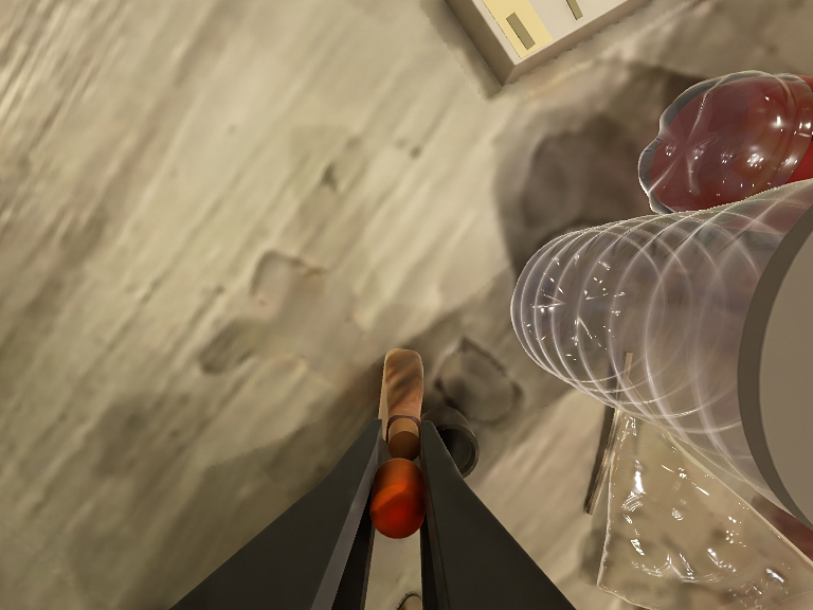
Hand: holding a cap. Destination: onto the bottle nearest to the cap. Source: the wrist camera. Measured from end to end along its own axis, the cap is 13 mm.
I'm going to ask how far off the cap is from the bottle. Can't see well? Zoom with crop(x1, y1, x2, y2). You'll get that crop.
crop(330, 380, 480, 530)
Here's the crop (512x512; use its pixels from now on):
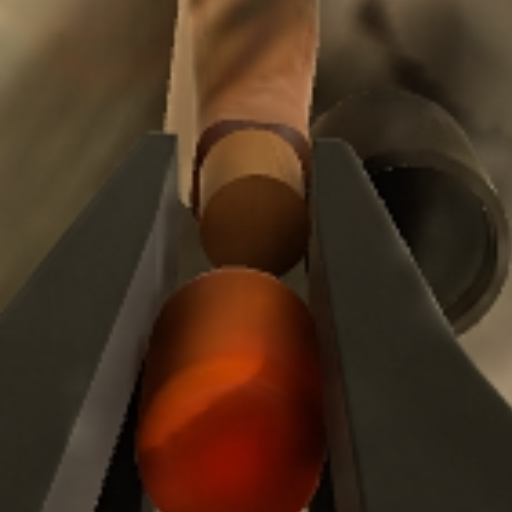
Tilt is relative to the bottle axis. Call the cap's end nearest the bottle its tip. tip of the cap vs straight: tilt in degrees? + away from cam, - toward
+3.5°
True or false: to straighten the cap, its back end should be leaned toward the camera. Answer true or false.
false
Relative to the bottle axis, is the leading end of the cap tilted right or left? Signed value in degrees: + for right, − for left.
2.7
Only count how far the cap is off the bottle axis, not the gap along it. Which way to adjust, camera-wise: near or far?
Near.
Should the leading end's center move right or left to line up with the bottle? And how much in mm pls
2.2 mm right
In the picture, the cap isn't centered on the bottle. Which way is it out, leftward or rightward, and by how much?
Leftward, 2.2 mm
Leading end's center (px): (235, 346)
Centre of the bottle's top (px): (255, 229)
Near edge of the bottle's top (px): (252, 174)
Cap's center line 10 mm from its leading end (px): (231, 427)
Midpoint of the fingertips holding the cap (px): (244, 190)
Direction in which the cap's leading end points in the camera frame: [0.00, -0.02, 1.00]
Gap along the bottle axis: 11.5 mm
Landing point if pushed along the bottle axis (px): (231, 264)
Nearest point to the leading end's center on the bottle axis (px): (262, 305)
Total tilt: 4.4 deg
